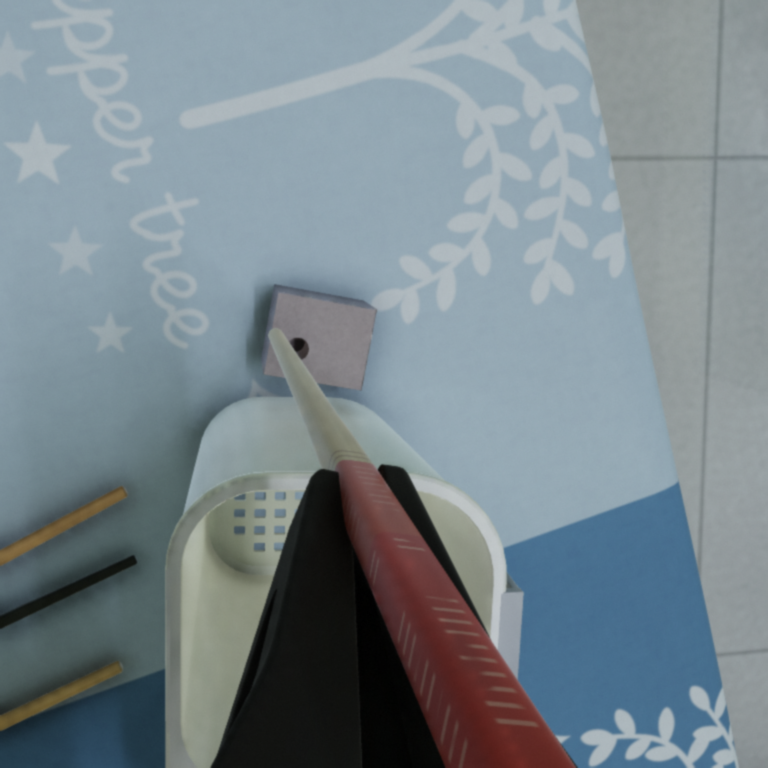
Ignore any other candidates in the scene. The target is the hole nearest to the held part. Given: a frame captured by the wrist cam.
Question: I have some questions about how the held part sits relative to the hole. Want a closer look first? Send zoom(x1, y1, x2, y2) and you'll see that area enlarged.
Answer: zoom(210, 270, 330, 390)
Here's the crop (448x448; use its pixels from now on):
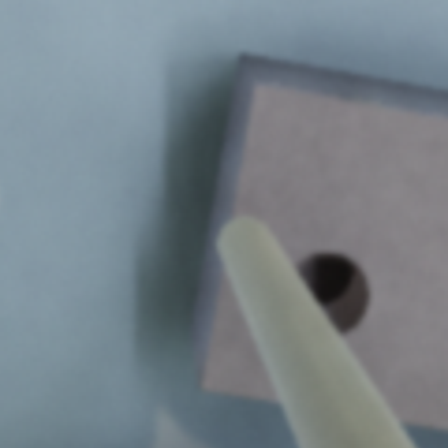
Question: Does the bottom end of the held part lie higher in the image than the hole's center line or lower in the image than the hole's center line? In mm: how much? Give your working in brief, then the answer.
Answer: Leading end at (244, 243), hole at (326, 295)
Gap along the axis ≈ 10.0 mm
Pushed straight in, it lands at (240, 227)
Its miss has a component of 69.0 px up in the image
Scale that way ≈ 12.42 px/mm
Offset = 69.0 / 12.42 = 5.6 mm
Answer: 5.6 mm higher
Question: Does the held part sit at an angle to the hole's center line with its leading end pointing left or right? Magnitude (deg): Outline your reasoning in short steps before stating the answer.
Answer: Leading end at (244, 243)
50 mm back along its center line: (296, 340)
If it were straight, that would be at (273, 339)
The difference has a component of 23.0 px right
At about 15.99 px/mm, that's 23.0 / 15.99 = 1.4 mm
Its tail end leans asin(1.4 / 50) = 2° that way, so its leading end points left
Answer: 2 deg left
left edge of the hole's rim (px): (283, 296)
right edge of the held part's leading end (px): (272, 242)
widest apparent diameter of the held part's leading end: 55 px
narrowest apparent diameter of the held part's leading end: 54 px
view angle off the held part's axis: 8 deg
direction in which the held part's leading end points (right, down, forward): [-0.18, -0.17, 0.97]
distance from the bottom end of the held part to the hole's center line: 8.7 mm
